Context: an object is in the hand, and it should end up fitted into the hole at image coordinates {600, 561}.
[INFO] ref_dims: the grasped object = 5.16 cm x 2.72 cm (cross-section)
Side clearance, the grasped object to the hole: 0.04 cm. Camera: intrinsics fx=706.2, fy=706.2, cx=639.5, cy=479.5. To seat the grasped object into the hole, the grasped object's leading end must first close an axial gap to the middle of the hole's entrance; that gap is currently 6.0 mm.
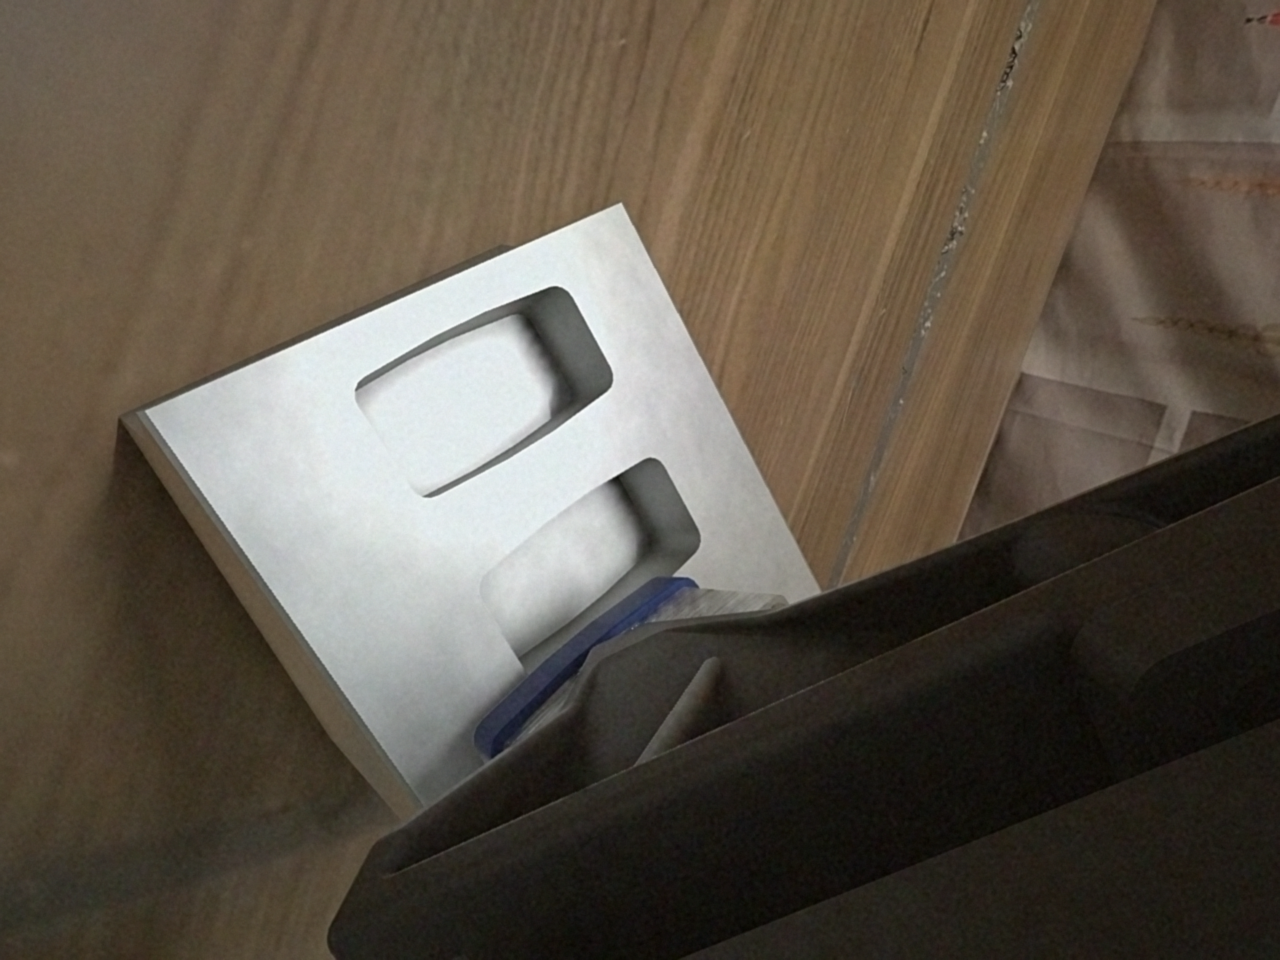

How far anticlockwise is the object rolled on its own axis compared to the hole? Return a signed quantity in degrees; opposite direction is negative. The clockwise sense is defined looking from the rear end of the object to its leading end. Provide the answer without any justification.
0

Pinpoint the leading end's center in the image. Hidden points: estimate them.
[599, 691]

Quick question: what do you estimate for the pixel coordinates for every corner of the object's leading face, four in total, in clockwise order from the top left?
[458, 726], [656, 564], [712, 663], [534, 837]

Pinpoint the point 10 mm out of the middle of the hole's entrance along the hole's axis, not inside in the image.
[624, 561]

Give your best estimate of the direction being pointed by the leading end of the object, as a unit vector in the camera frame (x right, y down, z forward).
[-0.52, 0.08, 0.85]

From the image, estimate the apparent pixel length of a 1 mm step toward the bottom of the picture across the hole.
4.6

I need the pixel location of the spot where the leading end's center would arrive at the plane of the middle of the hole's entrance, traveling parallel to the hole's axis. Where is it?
[585, 687]

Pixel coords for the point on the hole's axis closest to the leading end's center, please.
[614, 561]
